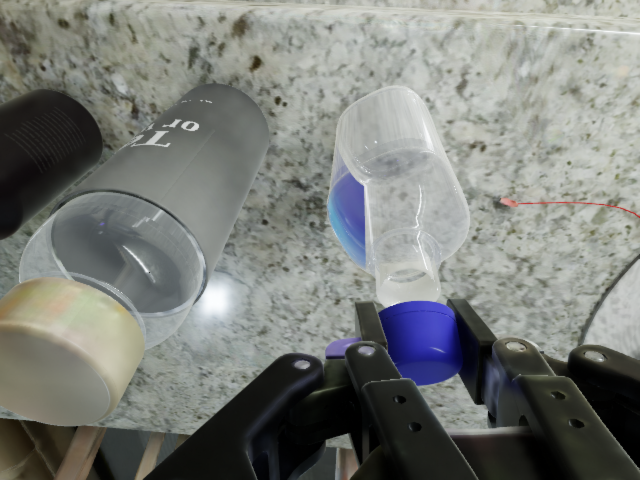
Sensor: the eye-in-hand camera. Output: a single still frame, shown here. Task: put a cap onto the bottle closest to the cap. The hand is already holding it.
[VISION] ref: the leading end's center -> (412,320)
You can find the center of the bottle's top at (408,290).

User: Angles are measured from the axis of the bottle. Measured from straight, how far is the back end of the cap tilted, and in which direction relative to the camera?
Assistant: 18°, away from the camera
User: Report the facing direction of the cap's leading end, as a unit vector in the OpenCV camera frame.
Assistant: [-0.01, -0.79, 0.62]
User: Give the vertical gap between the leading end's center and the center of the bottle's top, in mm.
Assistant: 16.4 mm
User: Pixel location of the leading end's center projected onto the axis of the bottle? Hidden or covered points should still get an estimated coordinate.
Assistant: (412,320)
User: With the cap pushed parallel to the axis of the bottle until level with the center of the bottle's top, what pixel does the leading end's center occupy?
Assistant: (408,291)
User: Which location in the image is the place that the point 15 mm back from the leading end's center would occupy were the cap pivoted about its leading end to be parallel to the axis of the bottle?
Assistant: (417,352)
